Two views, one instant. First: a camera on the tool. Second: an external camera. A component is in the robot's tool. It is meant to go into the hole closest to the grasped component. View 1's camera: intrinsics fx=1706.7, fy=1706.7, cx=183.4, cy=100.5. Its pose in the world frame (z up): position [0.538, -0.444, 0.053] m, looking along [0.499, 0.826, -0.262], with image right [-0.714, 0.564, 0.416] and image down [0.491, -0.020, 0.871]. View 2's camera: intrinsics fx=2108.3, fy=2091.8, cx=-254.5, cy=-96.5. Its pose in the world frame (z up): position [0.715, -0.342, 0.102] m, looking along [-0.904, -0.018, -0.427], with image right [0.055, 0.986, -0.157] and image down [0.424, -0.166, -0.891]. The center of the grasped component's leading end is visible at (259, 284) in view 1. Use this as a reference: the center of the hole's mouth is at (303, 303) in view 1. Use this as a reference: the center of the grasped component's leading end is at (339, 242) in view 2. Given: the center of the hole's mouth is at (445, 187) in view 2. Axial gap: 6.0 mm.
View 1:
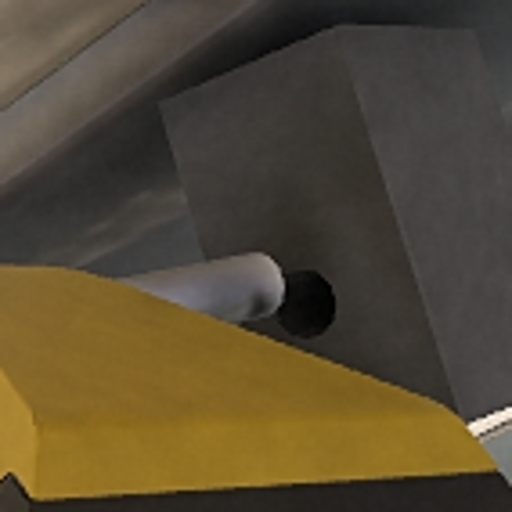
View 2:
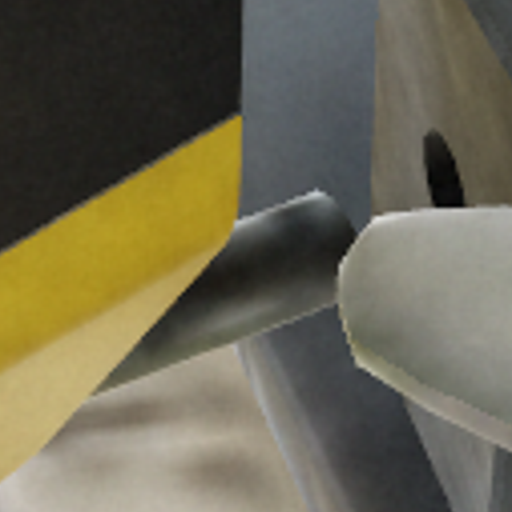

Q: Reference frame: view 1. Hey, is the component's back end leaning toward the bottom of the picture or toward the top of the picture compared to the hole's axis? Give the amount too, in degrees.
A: 0 degrees
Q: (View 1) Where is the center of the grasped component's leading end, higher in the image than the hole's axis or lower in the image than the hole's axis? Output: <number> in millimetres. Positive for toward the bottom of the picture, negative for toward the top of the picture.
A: -3
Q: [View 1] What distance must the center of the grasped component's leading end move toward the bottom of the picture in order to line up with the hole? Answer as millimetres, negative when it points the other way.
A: +3
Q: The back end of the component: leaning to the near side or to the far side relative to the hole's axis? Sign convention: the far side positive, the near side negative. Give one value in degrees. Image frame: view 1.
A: +14
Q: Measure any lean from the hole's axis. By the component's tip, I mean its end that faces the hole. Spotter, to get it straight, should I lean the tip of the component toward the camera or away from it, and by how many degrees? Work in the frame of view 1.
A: Away from the camera, 14°
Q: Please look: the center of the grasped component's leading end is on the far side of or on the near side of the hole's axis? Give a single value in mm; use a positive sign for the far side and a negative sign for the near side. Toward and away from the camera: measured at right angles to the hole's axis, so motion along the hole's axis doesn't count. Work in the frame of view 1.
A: +1
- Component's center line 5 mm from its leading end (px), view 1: (218, 293)
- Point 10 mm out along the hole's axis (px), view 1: (246, 317)
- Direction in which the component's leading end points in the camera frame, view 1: [0.74, -0.08, 0.67]
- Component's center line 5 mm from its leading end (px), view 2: (259, 272)
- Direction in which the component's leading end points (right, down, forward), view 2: [0.93, -0.32, 0.17]
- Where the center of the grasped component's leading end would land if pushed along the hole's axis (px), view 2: (444, 225)
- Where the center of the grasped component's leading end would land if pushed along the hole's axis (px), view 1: (293, 277)
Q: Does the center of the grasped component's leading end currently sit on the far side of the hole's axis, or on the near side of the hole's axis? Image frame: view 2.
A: Far side
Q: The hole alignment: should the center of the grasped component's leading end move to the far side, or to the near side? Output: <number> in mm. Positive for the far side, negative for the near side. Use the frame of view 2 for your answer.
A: -2
